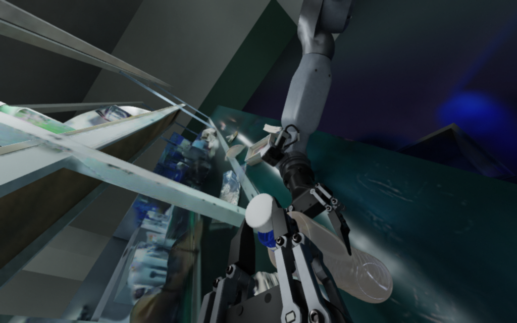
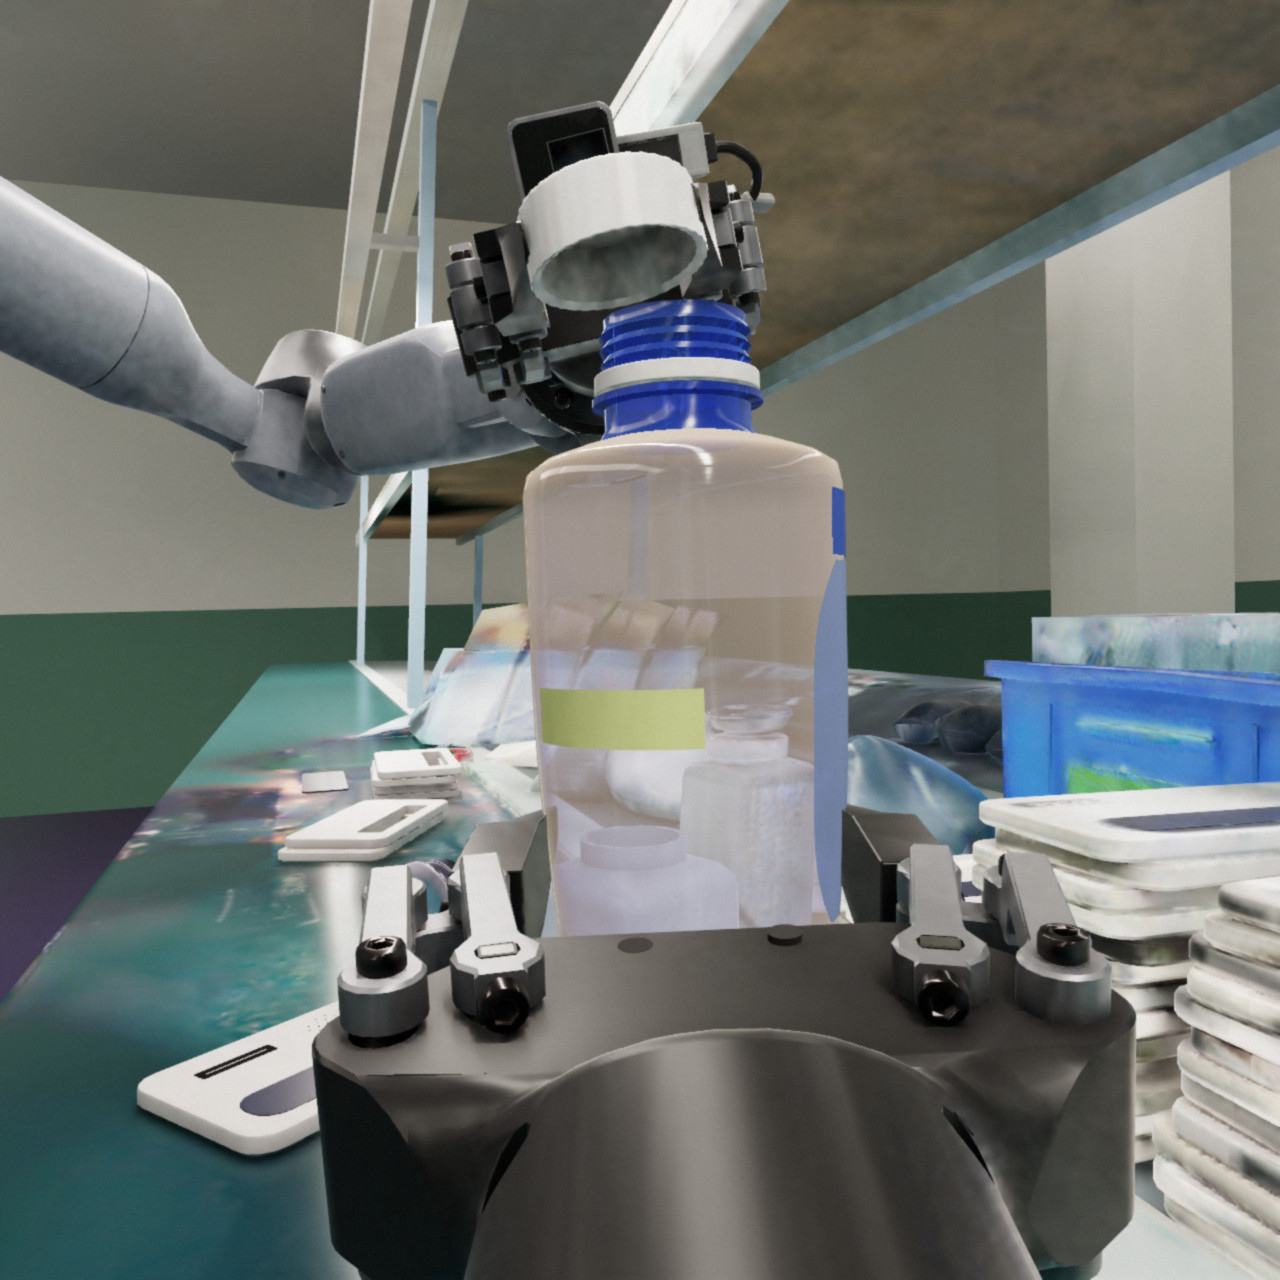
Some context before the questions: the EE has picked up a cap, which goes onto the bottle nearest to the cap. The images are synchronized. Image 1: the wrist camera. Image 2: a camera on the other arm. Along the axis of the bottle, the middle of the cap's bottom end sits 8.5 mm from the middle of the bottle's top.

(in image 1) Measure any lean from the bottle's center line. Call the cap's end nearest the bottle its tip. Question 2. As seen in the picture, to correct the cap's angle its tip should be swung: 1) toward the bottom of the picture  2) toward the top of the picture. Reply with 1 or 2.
2
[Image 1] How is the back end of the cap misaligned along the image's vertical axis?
Tilted up
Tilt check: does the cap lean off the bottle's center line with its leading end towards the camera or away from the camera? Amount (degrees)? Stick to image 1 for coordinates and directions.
Away, 12 degrees
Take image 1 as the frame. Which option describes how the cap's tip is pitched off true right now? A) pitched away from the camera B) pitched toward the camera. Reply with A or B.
A
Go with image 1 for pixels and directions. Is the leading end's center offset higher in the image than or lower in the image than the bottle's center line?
Higher
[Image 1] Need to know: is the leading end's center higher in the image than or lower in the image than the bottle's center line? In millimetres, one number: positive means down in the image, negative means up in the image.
-13
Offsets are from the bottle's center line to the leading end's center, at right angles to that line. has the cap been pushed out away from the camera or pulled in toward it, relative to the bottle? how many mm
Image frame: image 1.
pulled in toward the camera, 2 mm
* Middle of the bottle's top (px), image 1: (266, 228)
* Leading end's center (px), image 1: (267, 215)
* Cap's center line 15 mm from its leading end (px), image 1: (258, 209)
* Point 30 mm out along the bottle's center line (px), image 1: (244, 218)
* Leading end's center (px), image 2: (620, 271)
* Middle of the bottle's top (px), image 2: (674, 320)
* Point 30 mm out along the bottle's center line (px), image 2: (670, 176)
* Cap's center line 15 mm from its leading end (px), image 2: (604, 201)
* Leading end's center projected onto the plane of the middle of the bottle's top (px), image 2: (621, 312)
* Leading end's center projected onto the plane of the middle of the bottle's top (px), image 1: (273, 218)
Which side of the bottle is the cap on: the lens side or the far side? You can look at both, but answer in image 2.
the lens side
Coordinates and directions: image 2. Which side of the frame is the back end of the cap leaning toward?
Left
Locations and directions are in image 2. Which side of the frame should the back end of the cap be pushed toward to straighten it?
Right
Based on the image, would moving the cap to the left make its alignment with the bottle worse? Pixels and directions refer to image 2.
Yes
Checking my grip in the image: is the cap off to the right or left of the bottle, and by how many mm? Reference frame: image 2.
Left, 11 mm
